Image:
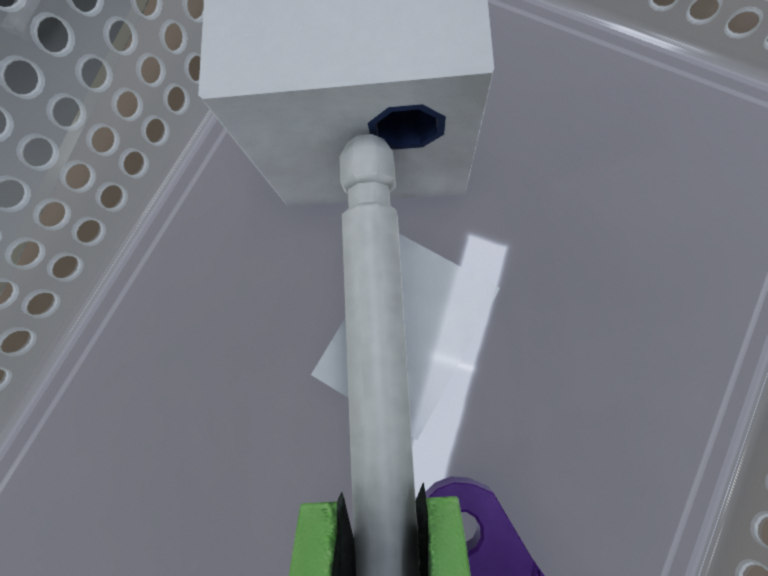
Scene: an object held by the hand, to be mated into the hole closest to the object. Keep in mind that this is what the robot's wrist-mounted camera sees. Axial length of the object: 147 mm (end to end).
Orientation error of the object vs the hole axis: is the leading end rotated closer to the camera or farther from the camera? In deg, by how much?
Closer, 1 degree
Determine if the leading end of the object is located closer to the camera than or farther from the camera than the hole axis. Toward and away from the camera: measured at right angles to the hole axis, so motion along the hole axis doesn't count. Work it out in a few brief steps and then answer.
Leading end at x=366, y=143, hole at x=406, y=128
Gap along the axis ≈ 1.7 mm
Pushed straight in, it lands at x=366, y=136
Its miss has a component of 5.9 px farther from the camera
Scale that way ≈ 2.44 px/mm
Offset = 5.9 / 2.44 = 2.4 mm
=> Farther
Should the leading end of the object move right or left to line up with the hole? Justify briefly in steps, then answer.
Leading end at x=366, y=143, hole at x=406, y=128
Gap along the axis ≈ 1.7 mm
Pushed straight in, it lands at x=366, y=136
Its miss has a component of 40.7 px left
Scale that way ≈ 4.38 px/mm
Offset = 40.7 / 4.38 = 9.3 mm
=> Right
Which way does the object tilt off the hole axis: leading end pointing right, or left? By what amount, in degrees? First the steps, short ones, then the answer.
Leading end at x=366, y=143
50 mm back along its center line: x=377, y=363
If it were straight, that would be at x=372, y=363
The difference has a component of 4.7 px right
At about 4.81 px/mm, that's 4.7 / 4.81 = 1.0 mm
Its tail end leans asin(1.0 / 50) = 1° that way, so its leading end points left
=> Left, 1 degree
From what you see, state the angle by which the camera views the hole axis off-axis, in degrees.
58 degrees
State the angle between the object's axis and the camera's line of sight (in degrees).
61 degrees
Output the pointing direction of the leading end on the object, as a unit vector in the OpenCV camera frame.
[-0.05, -0.98, 0.19]
